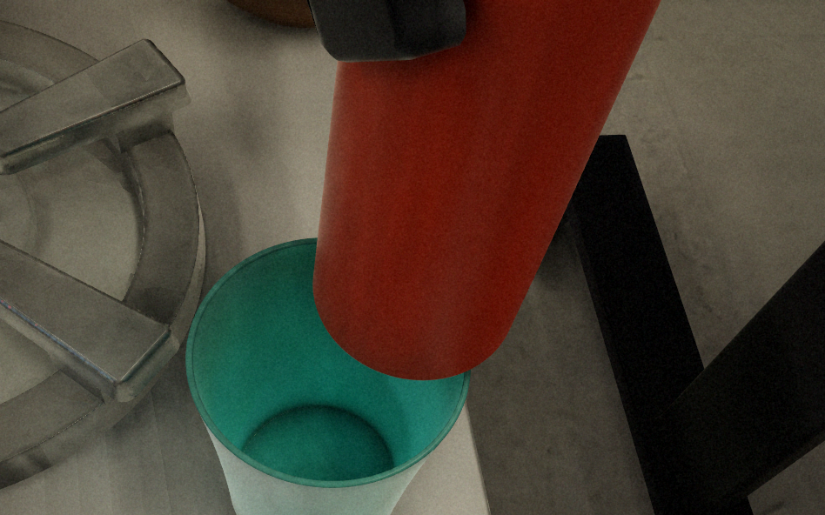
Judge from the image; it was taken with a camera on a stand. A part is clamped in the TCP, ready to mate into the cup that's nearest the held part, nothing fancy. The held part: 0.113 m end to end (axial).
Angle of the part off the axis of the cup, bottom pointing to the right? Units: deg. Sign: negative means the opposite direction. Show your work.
Bottom at [415, 292]
50 mm back along its center line: [470, 101]
If it were straight, that would be at [468, 101]
The difference has a component of 1.8 px to the right
At about 7.71 px/mm, that's 1.8 / 7.71 = 0.2 mm
Its upper end leans asin(0.2 / 50) = 0° that way
Answer: 0

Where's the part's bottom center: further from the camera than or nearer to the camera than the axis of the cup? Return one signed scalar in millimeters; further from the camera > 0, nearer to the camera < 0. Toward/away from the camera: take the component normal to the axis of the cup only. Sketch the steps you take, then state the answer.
Bottom at [415, 292], cup at [334, 353]
Gap along the axis ≈ 5.8 mm
Pushed straight in, it lands at [411, 308]
Its miss has a component of 60.3 px further from the camera
Scale that way ≈ 4.94 px/mm
Offset = 60.3 / 4.94 = 12.2 mm
Answer: +12.2

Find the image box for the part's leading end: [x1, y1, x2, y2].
[312, 209, 513, 383]

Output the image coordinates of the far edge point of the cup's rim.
[359, 245]

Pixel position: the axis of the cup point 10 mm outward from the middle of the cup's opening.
[337, 326]

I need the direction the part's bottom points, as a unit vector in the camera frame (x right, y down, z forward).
[-0.26, 0.45, 0.86]

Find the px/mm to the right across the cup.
5.9

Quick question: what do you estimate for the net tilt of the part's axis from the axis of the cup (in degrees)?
0
